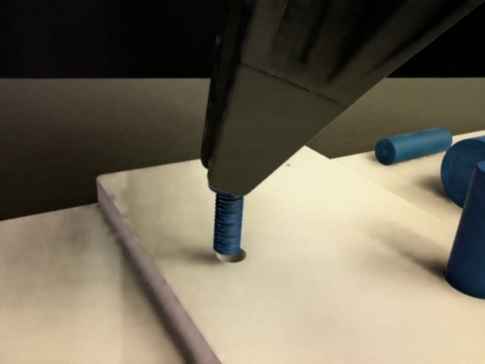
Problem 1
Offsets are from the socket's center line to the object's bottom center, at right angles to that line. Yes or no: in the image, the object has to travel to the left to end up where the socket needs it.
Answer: No
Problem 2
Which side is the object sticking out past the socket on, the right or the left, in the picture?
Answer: left
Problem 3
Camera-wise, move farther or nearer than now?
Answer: Farther
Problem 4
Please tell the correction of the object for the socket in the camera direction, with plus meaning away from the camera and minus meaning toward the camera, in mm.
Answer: +4 mm
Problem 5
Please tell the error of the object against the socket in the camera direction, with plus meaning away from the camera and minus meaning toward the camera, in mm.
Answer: -4 mm
